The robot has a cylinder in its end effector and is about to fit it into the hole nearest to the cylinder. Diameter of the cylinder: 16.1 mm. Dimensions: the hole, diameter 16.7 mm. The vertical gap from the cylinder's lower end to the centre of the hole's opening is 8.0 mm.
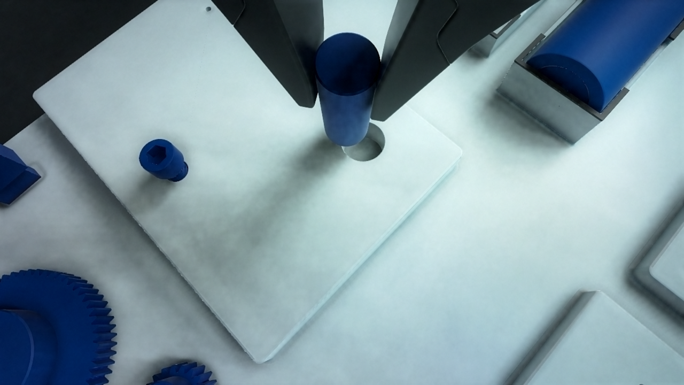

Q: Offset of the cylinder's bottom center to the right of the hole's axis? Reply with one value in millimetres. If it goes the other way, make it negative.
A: -6.0

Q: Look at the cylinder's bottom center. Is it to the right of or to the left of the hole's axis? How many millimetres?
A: Left, 6.0 mm

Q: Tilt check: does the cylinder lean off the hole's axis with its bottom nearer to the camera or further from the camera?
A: Further

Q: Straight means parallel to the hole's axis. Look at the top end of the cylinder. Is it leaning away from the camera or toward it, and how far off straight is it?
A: Toward the camera, 11 degrees

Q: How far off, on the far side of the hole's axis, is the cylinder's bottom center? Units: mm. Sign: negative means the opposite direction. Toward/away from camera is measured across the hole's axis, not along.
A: 2.7

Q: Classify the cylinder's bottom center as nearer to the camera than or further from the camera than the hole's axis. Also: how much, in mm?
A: Further, 2.7 mm

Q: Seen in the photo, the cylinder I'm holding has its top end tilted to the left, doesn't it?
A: No

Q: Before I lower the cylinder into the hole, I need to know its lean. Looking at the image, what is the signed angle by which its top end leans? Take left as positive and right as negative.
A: -2°

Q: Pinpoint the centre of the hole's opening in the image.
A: (362, 140)

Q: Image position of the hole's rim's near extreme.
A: (363, 161)

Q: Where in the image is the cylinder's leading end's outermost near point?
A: (346, 146)

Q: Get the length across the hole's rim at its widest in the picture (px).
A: 44 px

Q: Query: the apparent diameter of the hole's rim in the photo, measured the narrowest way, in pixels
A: 39 px

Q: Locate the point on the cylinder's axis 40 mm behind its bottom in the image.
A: (346, 79)

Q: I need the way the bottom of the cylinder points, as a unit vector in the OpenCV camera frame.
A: [0.01, 0.13, 0.99]

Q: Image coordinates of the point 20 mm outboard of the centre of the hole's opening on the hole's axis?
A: (362, 114)

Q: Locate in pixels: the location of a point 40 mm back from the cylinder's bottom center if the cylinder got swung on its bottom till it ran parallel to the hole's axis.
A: (339, 53)

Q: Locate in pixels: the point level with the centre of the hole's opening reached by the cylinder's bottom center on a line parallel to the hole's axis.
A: (347, 135)

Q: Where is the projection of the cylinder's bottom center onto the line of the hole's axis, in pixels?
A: (362, 131)
